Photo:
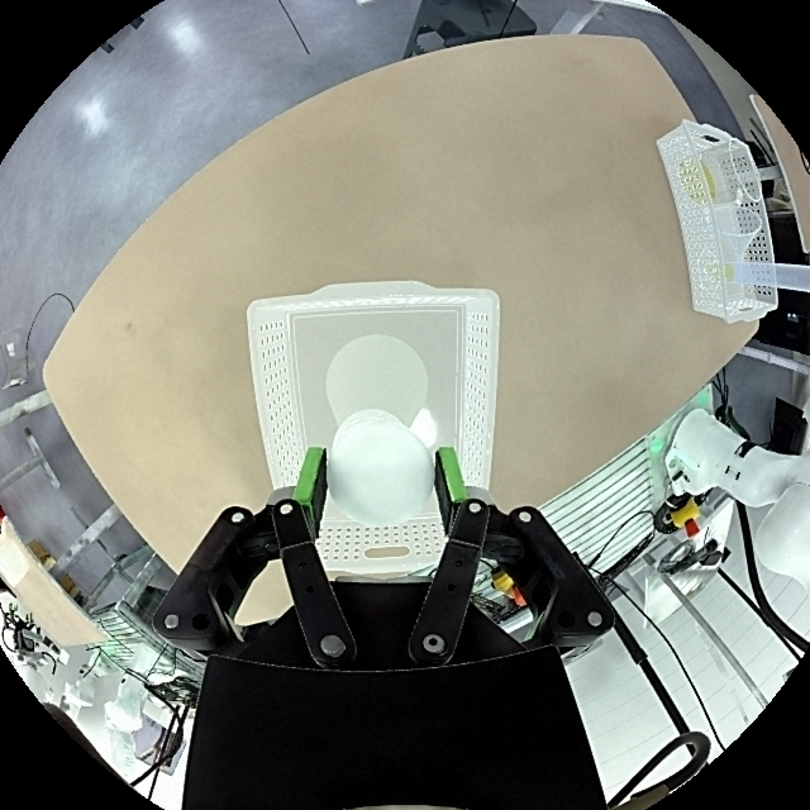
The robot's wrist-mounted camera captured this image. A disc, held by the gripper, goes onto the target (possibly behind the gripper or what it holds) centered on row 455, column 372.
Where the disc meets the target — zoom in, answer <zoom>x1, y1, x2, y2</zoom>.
<zoom>290, 370, 480, 560</zoom>
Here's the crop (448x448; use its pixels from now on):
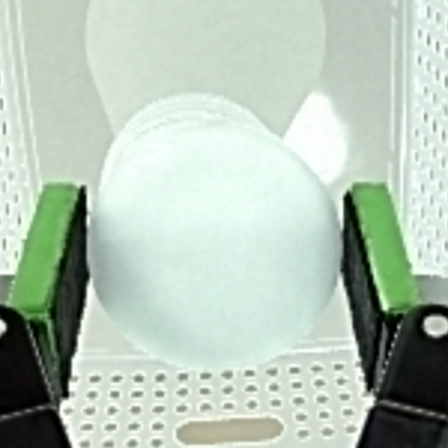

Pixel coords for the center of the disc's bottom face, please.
(214, 239)

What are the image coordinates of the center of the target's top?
(194, 202)

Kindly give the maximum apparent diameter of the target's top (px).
190 px

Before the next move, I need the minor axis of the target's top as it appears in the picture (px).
170 px

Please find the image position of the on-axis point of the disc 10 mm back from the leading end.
(214, 249)

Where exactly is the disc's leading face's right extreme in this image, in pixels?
(335, 243)

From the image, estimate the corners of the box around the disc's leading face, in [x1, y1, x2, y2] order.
[94, 119, 334, 352]

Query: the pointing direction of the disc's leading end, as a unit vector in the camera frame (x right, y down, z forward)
[-0.07, 0.00, 1.00]

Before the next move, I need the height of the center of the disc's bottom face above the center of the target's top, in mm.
16.8 mm

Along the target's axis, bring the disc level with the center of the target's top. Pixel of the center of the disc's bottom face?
(215, 205)

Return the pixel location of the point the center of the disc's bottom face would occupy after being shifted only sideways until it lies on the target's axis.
(191, 237)

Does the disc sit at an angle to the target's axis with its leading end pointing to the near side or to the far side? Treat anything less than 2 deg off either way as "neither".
Far side

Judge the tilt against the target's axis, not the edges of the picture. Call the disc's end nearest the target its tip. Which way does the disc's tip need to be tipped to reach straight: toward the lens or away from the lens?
Toward the lens, by 17°.
